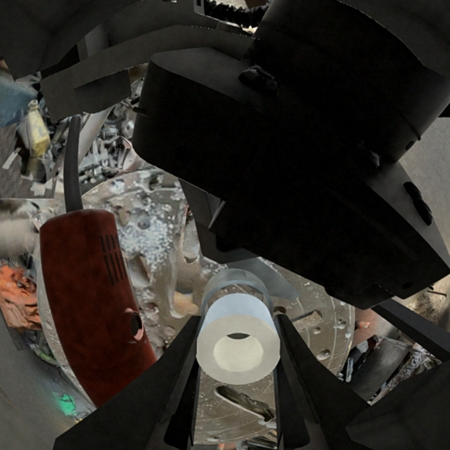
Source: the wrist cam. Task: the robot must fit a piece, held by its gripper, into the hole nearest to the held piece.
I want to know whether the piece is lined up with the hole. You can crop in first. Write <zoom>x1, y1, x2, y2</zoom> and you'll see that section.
<zoom>170, 230, 320, 380</zoom>
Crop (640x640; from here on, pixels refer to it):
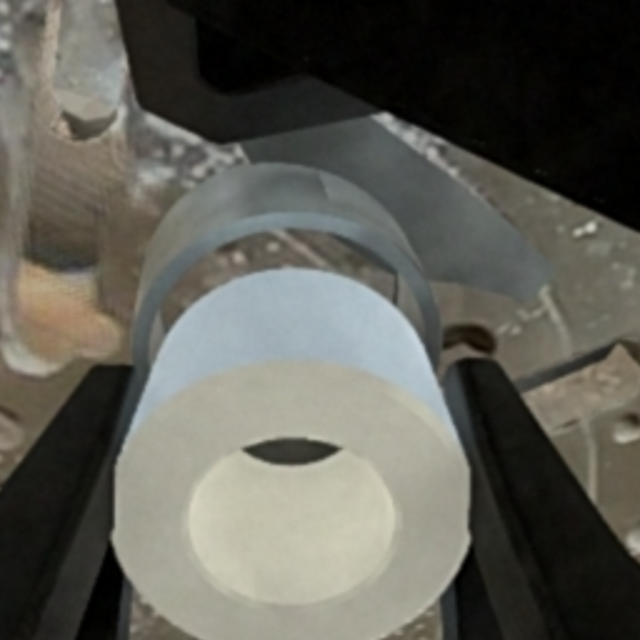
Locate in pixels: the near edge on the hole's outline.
x=268, y=229
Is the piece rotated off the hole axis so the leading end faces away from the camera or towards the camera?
away
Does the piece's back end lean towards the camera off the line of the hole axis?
yes
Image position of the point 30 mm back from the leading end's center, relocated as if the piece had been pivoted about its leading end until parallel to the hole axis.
x=314, y=544
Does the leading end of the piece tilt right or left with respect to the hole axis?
right
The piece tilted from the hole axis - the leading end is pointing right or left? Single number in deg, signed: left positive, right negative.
-3
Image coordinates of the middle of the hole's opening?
x=288, y=356
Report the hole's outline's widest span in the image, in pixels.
277 px
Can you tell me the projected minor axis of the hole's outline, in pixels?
237 px
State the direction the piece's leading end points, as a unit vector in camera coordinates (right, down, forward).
[0.06, 0.02, 1.00]
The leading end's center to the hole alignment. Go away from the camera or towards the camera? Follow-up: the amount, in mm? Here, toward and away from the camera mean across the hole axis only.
towards, 3.7 mm
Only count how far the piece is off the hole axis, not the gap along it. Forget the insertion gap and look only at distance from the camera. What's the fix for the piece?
Move it toward the camera.
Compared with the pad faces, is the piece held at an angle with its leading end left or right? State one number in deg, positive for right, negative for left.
0
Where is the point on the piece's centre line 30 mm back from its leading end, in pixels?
x=291, y=517
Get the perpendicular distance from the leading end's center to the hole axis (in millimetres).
3.7 mm
